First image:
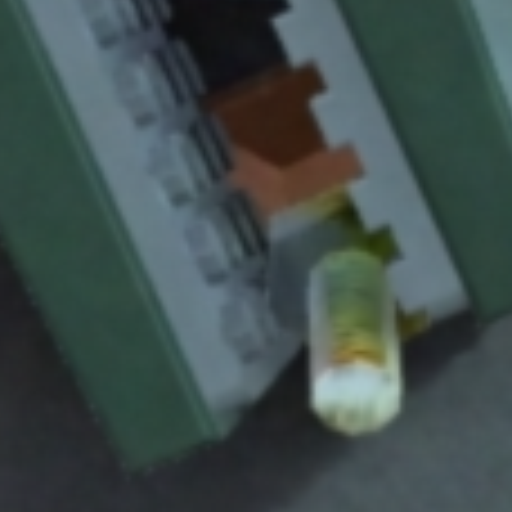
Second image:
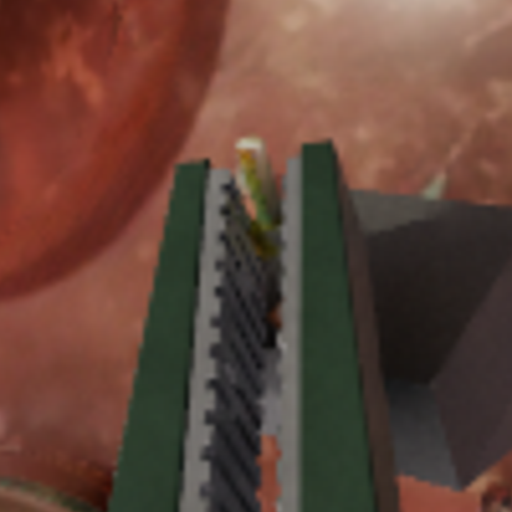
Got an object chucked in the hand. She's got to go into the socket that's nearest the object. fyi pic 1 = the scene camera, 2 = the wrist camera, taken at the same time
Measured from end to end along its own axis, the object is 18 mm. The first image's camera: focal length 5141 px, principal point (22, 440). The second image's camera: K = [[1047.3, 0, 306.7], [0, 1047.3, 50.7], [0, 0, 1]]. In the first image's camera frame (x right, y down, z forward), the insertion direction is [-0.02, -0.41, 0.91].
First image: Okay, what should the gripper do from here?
Shift the object 1.2 mm to the left and 1.1 mm toward the viewer. Then slide it straight in.
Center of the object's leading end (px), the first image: (347, 258)
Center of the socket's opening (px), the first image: (301, 155)
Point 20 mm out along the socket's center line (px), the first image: (332, 308)
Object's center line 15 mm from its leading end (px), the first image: (369, 374)
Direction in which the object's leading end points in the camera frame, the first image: [-0.01, -0.39, 0.92]
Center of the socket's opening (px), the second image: (305, 310)
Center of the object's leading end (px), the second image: (279, 242)
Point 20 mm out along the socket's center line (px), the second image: (268, 200)
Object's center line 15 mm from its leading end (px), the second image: (250, 158)
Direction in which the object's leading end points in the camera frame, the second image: [0.26, 0.87, 0.42]
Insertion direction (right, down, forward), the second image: [0.26, 0.88, 0.39]
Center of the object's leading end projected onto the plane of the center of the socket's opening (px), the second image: (300, 306)
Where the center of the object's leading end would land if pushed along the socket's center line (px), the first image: (329, 170)
